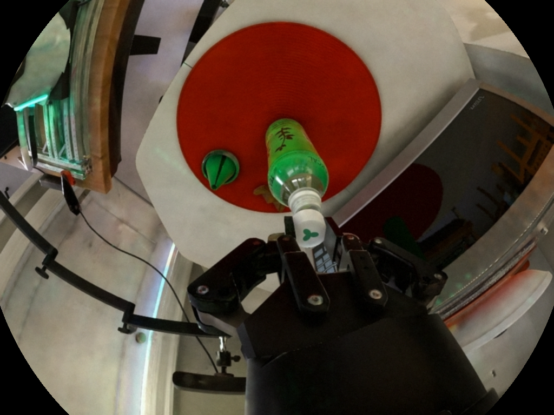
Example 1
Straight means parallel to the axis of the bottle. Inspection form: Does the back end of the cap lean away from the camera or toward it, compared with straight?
The back end leans 9.4° toward the camera.
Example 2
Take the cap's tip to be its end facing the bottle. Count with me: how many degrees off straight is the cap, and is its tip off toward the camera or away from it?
9.4 degrees, away from the camera.
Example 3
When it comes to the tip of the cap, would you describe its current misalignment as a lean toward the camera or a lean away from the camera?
Away
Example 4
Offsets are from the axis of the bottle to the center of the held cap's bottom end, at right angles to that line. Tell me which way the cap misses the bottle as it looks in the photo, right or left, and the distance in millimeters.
Left, 3.2 millimeters
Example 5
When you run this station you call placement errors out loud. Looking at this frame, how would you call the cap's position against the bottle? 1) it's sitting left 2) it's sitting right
1
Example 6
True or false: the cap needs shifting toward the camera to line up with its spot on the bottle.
True
